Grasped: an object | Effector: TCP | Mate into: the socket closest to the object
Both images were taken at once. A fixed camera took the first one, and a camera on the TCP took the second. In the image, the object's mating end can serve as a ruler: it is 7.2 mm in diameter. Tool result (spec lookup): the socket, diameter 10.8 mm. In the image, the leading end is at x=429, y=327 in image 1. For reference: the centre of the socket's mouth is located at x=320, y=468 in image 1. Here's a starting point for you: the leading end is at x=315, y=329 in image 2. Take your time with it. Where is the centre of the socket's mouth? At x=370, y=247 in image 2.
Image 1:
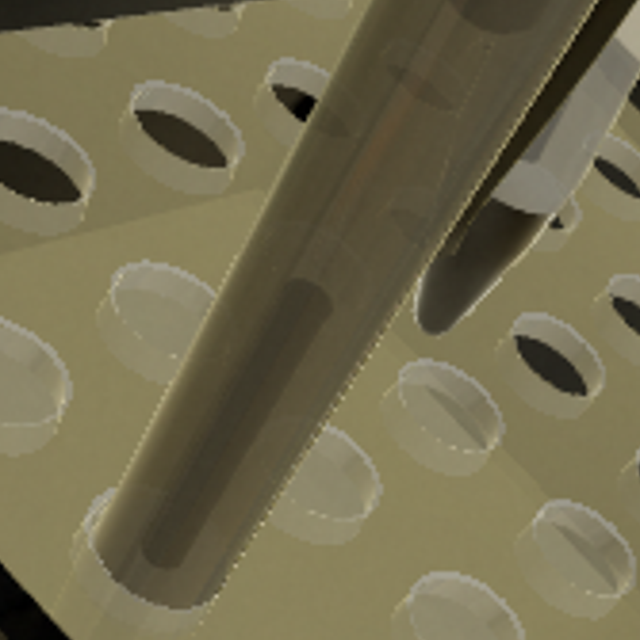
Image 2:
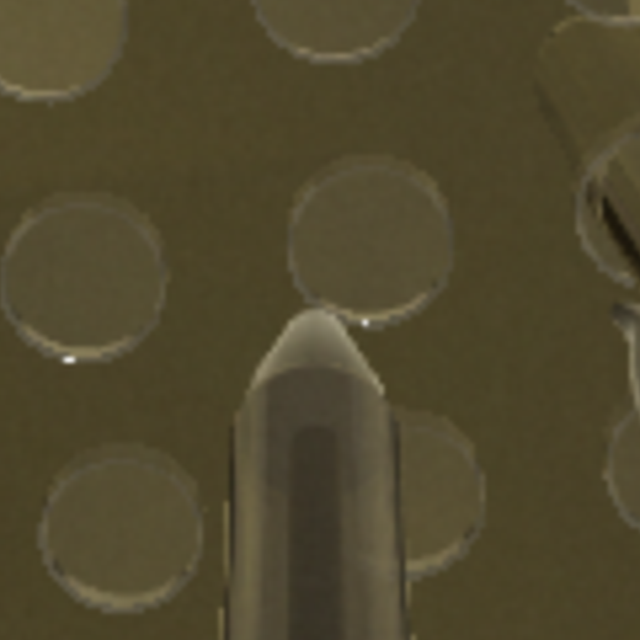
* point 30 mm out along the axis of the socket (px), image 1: x=486, y=206
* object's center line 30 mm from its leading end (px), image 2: x=316, y=550
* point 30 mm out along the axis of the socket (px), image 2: x=382, y=394
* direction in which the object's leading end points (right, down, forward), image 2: [0.02, -0.36, 0.93]
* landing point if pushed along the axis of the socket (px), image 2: x=313, y=256
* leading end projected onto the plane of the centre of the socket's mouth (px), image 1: x=347, y=453

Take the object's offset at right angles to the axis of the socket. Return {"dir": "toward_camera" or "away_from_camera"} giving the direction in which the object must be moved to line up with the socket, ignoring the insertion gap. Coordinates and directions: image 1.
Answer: {"dir": "toward_camera"}

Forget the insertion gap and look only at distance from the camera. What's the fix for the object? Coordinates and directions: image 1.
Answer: Move it toward the camera.

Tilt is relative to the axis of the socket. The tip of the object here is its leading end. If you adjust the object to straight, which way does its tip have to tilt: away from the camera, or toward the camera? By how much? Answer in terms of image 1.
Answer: Away from the camera, 3 degrees

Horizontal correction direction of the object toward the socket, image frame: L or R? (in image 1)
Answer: L

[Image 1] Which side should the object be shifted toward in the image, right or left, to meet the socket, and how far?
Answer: Left, 1.3 mm
